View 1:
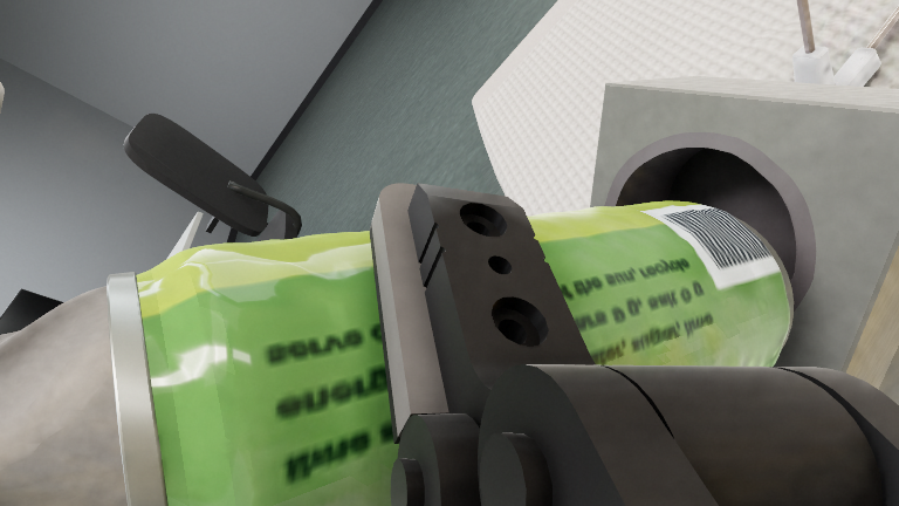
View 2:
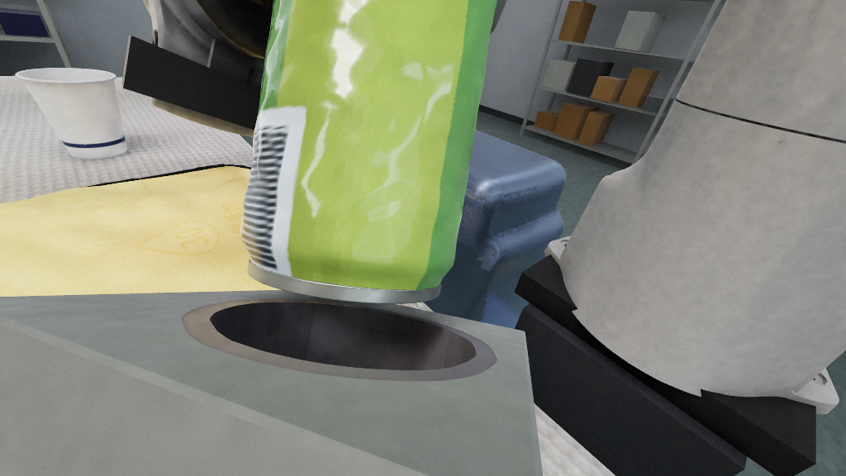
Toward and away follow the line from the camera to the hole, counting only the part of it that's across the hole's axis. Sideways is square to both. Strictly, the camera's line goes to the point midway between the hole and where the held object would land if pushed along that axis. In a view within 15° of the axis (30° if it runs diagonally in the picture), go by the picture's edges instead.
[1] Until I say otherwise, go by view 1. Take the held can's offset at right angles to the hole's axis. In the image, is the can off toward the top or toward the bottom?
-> Bottom
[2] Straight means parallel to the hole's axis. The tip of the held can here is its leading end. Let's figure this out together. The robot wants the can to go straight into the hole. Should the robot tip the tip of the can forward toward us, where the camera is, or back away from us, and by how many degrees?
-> Forward toward us, 3.5 degrees.
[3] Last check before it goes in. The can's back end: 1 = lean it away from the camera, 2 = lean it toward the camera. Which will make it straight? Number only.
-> 1
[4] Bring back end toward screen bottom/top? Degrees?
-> Toward screen bottom, 5.8°
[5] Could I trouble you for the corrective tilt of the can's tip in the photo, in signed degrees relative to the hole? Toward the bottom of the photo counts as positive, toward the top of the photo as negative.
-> -5.8°
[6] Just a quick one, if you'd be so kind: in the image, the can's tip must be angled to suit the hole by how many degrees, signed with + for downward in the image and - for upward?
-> -5.8°
